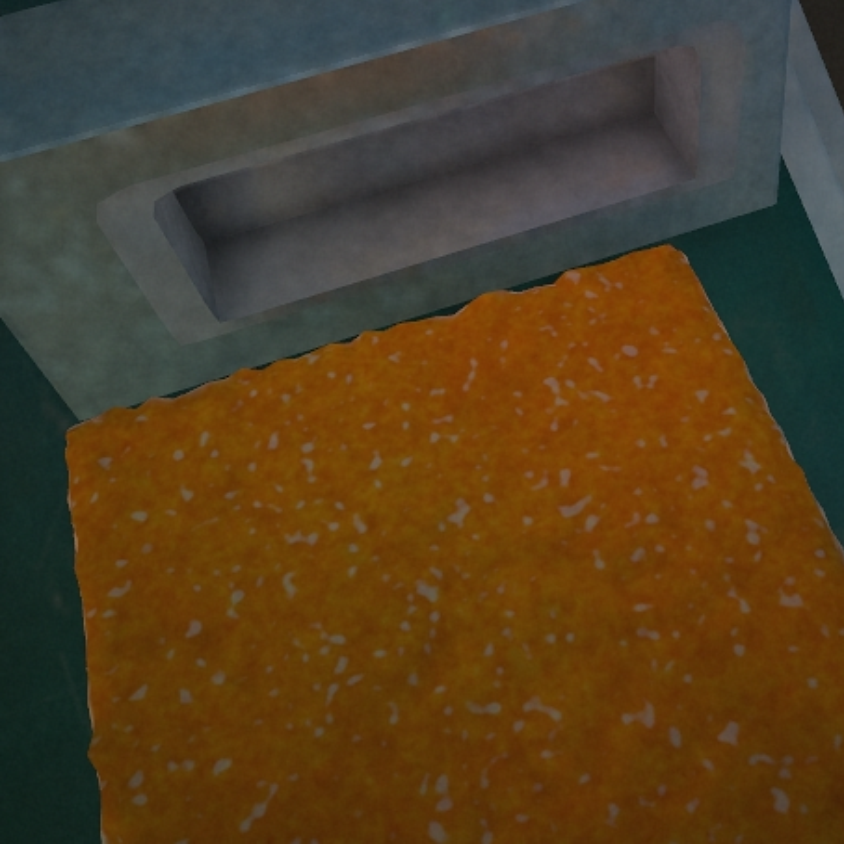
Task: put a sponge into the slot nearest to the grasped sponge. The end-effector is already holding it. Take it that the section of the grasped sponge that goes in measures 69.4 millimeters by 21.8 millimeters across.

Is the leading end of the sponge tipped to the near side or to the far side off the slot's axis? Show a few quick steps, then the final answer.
Leading end at [399, 375]
50 mm back along its center line: [531, 798]
If it were straight, that would be at [530, 787]
The difference has a component of 11.2 px to the far side
At about 3.8 px/mm, that's 11.2 / 3.8 = 2.9 mm
Its tail end leans asin(2.9 / 50) = 3° that way, so its leading end points to the near side
Final answer: Near side
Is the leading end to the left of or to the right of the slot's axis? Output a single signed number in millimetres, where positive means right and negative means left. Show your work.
Leading end at [399, 375], slot at [449, 186]
Gap along the axis ≈ 28.5 mm
Pushed straight in, it lands at [348, 214]
Its miss has a component of 104.5 px left
Scale that way ≈ 7.72 px/mm
Offset = 104.5 / 7.72 = 13.5 mm
Final answer: -13.5
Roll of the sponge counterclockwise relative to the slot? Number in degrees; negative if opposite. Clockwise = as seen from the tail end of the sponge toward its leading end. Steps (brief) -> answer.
Across its leading end, its midline runs from [100, 467] to [676, 291]
Matched to the slot, that would run from [101, 469] to [676, 288]
So it's rolled about 1° clockwise
Final answer: -1
